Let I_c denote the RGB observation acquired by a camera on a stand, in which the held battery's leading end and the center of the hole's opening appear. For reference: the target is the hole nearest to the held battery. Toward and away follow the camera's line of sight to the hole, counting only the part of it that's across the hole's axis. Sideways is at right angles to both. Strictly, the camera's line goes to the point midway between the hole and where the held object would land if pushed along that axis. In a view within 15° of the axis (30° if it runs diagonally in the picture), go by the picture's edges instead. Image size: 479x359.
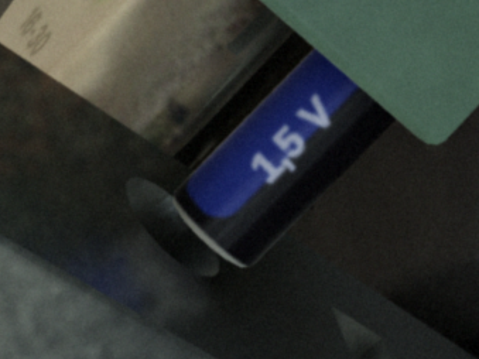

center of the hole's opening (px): (173, 226)
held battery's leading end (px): (206, 235)
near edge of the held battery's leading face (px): (200, 241)
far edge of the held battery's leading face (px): (213, 230)
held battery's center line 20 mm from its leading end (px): (350, 88)
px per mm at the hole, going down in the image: 10.4
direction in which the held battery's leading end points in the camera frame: [-0.71, 0.70, 0.06]
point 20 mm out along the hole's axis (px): (321, 96)
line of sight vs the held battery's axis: 81°
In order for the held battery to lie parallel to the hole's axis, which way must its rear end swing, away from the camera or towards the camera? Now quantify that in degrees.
towards, 11°
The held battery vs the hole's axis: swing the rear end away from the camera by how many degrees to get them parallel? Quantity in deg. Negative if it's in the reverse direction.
-11
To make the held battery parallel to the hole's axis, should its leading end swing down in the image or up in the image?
up
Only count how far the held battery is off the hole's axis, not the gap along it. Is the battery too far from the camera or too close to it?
Too close to the camera, by 2.0 mm.
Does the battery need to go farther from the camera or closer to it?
Farther from the camera, by 2.0 mm.
